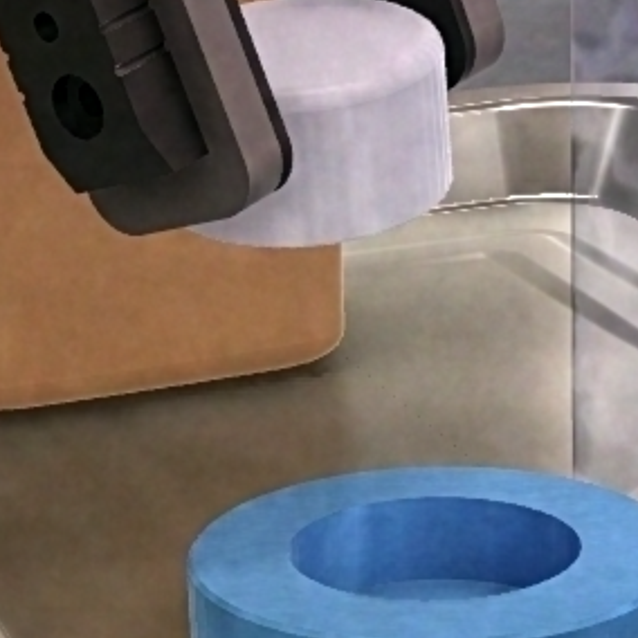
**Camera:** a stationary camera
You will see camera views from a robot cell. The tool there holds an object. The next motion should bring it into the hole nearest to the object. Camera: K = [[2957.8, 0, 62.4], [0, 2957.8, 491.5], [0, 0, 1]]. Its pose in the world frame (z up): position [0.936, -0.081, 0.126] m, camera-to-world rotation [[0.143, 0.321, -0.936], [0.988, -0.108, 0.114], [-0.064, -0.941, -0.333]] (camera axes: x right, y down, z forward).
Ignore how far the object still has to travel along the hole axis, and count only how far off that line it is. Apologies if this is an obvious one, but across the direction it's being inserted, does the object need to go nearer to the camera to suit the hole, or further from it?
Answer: nearer

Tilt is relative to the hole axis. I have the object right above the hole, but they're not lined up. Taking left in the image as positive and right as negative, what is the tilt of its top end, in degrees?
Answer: 2°

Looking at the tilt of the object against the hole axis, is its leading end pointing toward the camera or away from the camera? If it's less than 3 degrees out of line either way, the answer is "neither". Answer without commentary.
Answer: away

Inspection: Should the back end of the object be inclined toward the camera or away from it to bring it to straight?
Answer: The back end should be inclined 10° away from the camera.

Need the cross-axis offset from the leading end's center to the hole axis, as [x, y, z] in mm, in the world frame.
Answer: [6.8, 10.5, 0.0]

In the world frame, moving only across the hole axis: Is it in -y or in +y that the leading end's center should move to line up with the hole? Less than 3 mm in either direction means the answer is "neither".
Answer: +y

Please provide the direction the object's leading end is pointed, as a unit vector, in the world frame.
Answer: [-0.15, 0.07, -0.99]

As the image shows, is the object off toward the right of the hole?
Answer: No

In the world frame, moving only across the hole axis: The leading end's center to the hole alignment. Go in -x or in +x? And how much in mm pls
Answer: 6.8 mm +x

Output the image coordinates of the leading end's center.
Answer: (307, 188)

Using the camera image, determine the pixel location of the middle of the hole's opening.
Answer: (433, 546)

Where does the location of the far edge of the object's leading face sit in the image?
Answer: (307, 133)

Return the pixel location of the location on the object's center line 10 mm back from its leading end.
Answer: (300, 96)

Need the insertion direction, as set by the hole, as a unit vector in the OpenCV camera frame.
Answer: [0.06, 0.94, 0.33]

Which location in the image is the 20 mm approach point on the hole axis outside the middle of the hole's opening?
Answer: (429, 363)

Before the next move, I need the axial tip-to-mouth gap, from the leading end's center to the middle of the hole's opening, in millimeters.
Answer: 37.7

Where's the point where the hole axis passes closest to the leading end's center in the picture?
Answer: (425, 193)

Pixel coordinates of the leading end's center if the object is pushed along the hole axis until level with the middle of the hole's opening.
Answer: (320, 535)
